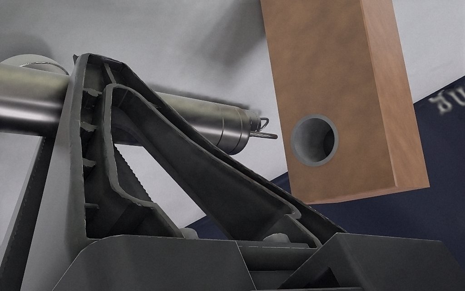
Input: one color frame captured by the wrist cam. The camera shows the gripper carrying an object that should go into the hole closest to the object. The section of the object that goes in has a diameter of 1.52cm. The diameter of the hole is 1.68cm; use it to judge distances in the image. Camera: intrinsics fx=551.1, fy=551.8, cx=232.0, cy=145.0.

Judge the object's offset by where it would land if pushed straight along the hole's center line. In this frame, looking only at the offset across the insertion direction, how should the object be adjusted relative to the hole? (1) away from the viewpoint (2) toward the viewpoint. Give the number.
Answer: 2
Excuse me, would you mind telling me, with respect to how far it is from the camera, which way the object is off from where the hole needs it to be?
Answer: Too far from the camera
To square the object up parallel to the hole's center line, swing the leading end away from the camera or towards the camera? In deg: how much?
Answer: 13° away
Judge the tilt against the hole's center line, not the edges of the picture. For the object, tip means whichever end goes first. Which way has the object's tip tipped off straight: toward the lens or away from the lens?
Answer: Toward the lens, by 13°.
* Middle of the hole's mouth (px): (313, 140)
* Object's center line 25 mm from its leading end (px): (214, 128)
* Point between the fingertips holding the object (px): (86, 94)
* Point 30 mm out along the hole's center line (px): (275, 133)
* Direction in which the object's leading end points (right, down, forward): [0.72, 0.09, 0.69]
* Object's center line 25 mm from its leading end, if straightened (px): (228, 130)
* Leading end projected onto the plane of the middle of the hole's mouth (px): (311, 142)
